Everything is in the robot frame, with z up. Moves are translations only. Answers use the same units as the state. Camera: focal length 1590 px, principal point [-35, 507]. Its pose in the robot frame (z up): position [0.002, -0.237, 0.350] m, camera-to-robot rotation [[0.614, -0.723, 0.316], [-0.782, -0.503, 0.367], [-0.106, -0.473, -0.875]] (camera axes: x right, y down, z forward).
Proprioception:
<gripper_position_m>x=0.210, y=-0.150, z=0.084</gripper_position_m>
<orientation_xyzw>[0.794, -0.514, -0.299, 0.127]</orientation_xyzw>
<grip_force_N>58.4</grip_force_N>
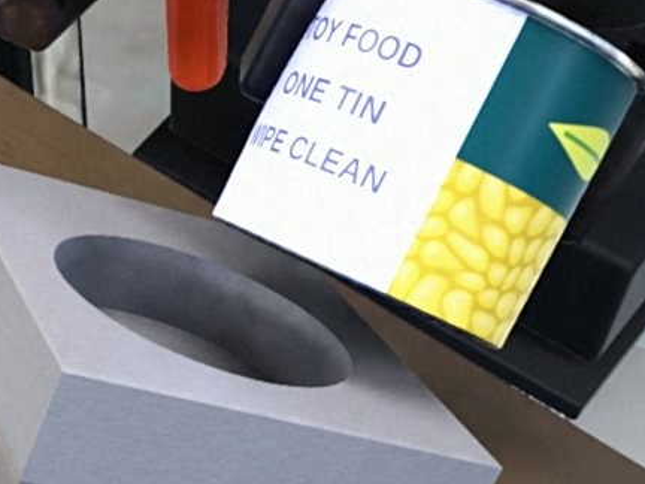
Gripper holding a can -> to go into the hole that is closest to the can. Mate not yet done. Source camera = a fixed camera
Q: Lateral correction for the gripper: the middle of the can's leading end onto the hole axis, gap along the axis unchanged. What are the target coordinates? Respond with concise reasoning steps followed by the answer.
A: Now at x=0.210, y=-0.150, z=0.084
Move by x=-0.015, y=0.020, z=0.013
x: 0.210 - 0.015 = 0.195
y: -0.150 + 0.020 = -0.130
z: 0.084 + 0.013 = 0.097
Answer: x=0.195, y=-0.130, z=0.097

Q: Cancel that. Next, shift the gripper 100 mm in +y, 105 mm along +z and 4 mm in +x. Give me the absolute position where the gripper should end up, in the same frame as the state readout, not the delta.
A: x=0.214, y=-0.050, z=0.189
